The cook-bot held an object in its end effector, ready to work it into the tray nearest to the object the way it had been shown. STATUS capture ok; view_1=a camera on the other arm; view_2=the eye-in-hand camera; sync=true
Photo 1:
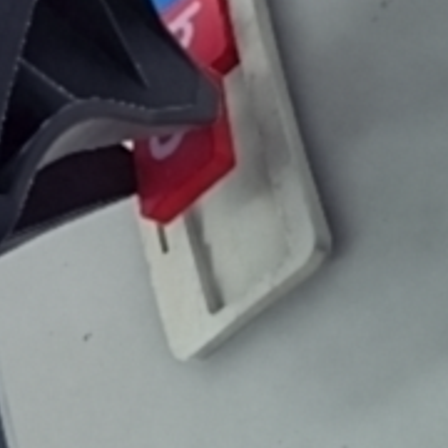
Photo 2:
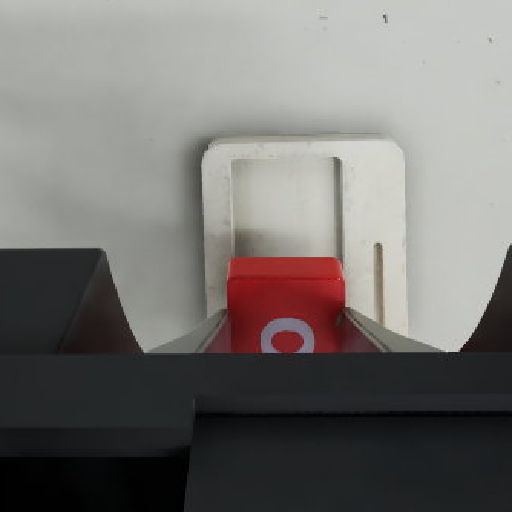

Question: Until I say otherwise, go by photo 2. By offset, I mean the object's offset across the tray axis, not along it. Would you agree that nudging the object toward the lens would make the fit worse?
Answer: No

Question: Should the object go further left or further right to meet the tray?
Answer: right

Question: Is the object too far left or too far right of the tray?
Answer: left

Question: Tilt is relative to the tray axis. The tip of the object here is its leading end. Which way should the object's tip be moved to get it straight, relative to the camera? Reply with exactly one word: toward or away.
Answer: away

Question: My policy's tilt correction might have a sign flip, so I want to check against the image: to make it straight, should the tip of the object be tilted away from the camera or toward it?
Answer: The tip should be tilted away from the camera.
